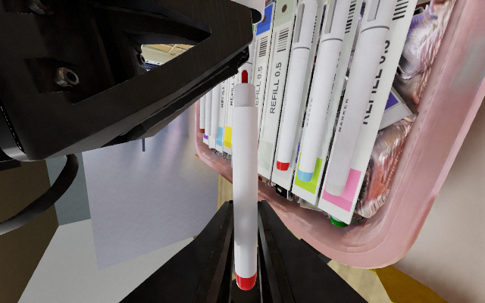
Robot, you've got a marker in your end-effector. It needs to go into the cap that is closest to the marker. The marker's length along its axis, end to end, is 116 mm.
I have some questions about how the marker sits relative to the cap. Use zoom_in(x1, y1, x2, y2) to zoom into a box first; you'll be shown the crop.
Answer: zoom_in(160, 0, 370, 210)
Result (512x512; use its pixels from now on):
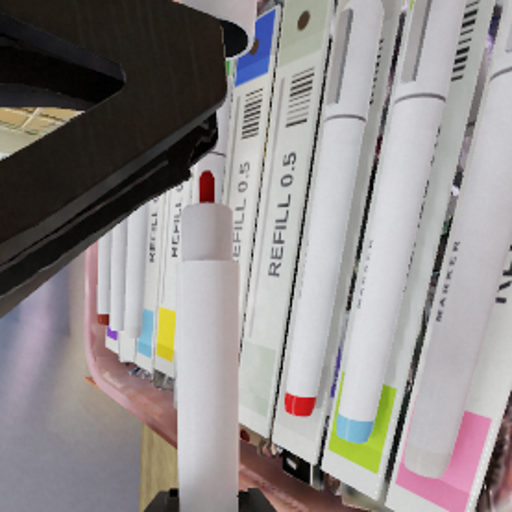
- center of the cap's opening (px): (215, 40)
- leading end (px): (206, 170)
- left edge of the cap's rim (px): (182, 36)
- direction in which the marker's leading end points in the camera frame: [-0.01, -0.99, -0.15]
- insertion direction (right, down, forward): [0.08, -0.98, -0.19]
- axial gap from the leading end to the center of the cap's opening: 19.4 mm
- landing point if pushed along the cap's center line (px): (215, 59)
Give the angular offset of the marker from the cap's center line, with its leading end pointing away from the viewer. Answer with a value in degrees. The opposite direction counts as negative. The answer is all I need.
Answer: 3
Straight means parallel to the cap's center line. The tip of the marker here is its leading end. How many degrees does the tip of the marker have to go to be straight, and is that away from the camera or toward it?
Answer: 3°, toward the camera
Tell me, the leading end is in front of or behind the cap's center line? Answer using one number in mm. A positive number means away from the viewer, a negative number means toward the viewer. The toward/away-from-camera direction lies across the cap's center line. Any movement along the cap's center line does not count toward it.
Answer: 6.1
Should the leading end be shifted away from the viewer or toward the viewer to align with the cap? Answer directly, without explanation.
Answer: toward
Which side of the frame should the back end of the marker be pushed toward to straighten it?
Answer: Left
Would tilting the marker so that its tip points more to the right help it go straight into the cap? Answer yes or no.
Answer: yes
